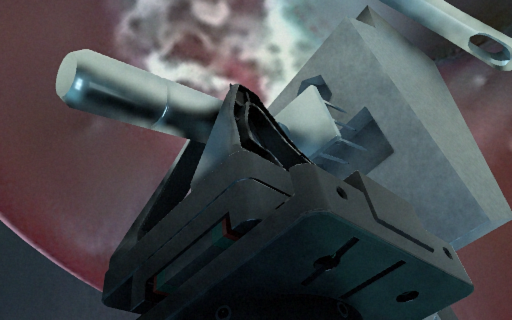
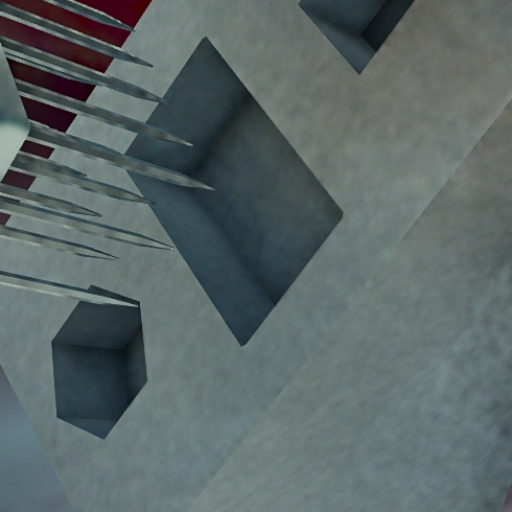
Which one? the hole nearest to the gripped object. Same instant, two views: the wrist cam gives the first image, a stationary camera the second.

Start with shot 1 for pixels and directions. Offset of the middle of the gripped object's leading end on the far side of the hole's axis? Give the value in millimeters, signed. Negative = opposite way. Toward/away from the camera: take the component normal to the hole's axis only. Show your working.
Shot 1: leading end at [322, 157], hole at [345, 158]
Shot 2: leading end at [136, 161], hole at [223, 185]
Let g be the gap along the axis, d the offset away from shot 1's camera, and s the offset downward in shot 1
s ≈ 0.2 mm
In shot 1 it looks 11.7 mm out along the axis: 0.61 g + 0.79 d = 11.7
In shot 2 it looks 14.3 mm out along the axis: 0.76 g - 0.24 d - 0.6 s = 14.3
Solving: g = 19.0 mm, d = 0.1 mm
Final answer: +0.1

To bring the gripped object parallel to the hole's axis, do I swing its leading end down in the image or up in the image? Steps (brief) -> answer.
Leading end at [322, 157]
50 mm back along its center line: [258, 136]
If it were straight, that would be at [249, 151]
The difference has a component of 15.9 px up in the image
At about 2.24 px/mm, that's 15.9 / 2.24 = 7.1 mm
Its rear end leans asin(7.1 / 50) = 8° that way, so its leading end points down in the image
Final answer: Up

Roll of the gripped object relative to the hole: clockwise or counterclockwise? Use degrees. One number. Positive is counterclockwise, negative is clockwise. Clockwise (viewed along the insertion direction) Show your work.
Across its leading end, its midline runs from [291, 180] to [357, 130]
Matched to the hole, that would run from [291, 181] to [357, 130]
So it's rolled about 1° clockwise
Final answer: -1

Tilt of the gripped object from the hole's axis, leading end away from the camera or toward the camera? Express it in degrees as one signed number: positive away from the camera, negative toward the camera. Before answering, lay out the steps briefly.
If it were straight, the gripped object would be seen about 41° from end-on
It's seen about 36° from end-on
Its rear end leans 41 - 36 = 5° toward the camera, so its leading end points away from the camera
Final answer: +5
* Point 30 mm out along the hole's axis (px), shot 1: [308, 155]
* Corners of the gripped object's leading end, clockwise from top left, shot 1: [283, 162], [347, 112], [368, 150], [299, 199]
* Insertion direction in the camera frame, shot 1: [0.76, 0.04, 0.65]
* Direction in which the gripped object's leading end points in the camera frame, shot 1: [0.68, 0.18, 0.71]
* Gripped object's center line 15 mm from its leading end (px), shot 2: [48, 134]
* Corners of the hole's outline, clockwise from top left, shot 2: [205, 34], [345, 214], [242, 349], [119, 160]
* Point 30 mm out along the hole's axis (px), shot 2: [77, 144]
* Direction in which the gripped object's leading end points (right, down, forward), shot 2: [0.65, 0.20, 0.73]
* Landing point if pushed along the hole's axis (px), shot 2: [223, 186]
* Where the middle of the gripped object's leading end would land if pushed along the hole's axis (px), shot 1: [345, 158]

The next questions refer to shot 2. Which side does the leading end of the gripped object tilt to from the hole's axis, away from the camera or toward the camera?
Toward

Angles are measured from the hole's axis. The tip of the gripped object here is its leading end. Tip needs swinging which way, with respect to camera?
Away from the camera.
